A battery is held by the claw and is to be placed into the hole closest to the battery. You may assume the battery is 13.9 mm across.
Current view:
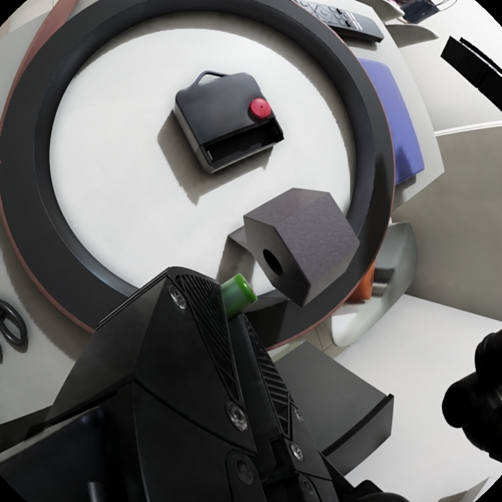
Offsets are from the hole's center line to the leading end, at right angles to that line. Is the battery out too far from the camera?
No
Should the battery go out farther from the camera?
Yes
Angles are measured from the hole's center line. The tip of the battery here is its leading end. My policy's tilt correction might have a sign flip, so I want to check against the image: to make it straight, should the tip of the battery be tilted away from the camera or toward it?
The tip should be tilted away from the camera.
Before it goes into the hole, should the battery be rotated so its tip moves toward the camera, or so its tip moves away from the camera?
It should be rotated so its tip moves away from the camera.
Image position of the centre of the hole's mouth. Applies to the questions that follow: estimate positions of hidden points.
x=272, y=262
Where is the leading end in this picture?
x=249, y=285
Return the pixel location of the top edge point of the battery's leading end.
x=240, y=272
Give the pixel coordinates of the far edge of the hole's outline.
x=268, y=265
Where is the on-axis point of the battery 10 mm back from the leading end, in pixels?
x=230, y=298
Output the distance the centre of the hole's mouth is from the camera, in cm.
10.5 cm
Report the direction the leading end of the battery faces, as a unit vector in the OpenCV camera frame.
[0.82, -0.57, 0.03]
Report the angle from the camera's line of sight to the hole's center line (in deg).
71
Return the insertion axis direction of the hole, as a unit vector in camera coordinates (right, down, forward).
[0.81, -0.52, 0.27]
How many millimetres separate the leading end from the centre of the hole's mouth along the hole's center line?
15 mm
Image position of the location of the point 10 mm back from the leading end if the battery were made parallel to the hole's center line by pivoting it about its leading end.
x=230, y=299
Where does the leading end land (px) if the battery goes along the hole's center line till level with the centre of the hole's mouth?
x=277, y=266
